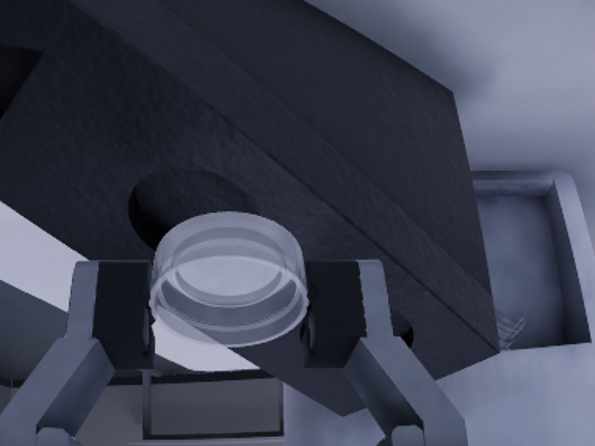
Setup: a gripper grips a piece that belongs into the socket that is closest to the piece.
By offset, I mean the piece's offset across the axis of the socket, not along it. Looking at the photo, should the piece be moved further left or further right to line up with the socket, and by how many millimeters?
Further left, 10.0 mm
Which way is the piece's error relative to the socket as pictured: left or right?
Right
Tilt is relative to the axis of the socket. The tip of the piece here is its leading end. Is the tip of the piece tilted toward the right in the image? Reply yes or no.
no
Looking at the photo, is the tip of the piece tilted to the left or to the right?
To the left.
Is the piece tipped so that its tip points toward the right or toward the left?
Its tip points toward the left.
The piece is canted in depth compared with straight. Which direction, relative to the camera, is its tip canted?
Toward the camera
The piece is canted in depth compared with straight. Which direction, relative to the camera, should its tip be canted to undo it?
Away from the camera
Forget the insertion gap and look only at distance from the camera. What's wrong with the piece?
Too close to the camera.
